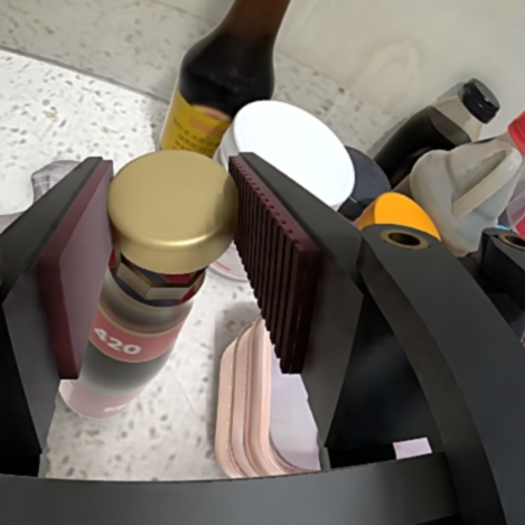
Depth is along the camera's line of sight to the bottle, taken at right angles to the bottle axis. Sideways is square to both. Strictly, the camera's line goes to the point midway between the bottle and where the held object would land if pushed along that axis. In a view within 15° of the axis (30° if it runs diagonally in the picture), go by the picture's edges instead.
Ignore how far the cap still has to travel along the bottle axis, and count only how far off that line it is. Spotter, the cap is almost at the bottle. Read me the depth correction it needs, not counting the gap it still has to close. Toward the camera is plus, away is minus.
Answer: +1.6 mm
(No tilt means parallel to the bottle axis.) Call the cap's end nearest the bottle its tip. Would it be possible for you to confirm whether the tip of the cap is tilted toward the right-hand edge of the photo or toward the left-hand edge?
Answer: It is tilted toward the right-hand edge.
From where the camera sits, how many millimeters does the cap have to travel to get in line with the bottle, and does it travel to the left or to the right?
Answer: 0.9 mm, to the right
